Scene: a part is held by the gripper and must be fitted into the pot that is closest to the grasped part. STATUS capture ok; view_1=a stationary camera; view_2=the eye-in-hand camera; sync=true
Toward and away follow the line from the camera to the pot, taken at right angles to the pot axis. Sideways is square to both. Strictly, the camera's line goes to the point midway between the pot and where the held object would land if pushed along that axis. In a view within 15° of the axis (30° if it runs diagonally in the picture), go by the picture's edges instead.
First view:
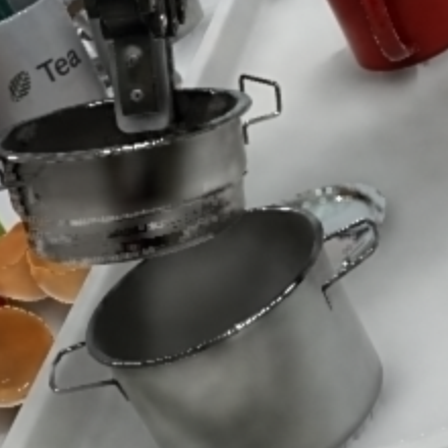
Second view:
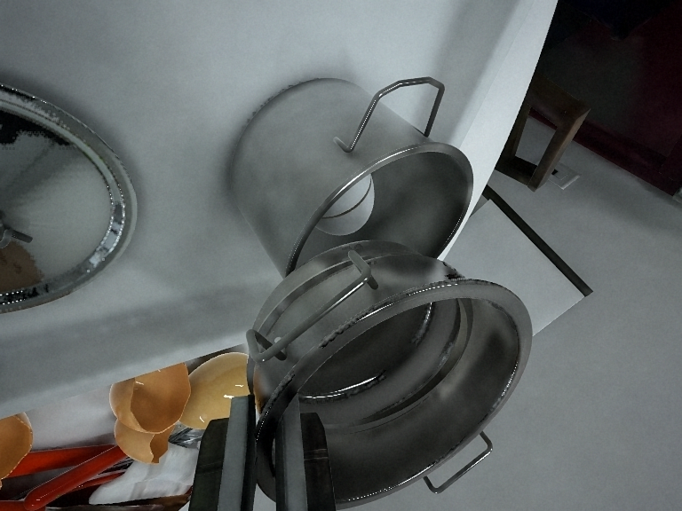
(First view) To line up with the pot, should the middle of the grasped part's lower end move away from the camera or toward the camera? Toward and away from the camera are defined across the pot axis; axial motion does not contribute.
toward
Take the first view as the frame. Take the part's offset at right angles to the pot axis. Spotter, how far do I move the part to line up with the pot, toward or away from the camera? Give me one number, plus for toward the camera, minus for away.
+31.8 mm
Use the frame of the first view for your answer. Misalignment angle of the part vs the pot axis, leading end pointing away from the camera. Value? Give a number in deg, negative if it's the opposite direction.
-5.5
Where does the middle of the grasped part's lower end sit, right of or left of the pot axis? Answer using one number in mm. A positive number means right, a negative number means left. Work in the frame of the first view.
-11.7
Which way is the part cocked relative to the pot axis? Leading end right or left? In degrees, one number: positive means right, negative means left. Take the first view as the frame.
-17.4
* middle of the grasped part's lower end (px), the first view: (140, 230)
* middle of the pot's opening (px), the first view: (204, 280)
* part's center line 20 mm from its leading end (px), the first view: (131, 181)
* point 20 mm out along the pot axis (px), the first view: (180, 236)
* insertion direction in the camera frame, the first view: [0.36, 0.85, 0.39]
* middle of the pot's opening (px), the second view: (387, 245)
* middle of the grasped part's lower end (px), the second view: (348, 325)
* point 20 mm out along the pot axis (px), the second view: (416, 277)
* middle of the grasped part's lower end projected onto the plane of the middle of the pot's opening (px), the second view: (327, 296)
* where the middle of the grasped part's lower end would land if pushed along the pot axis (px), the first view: (160, 265)
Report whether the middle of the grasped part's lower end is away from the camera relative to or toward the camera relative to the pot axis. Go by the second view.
away
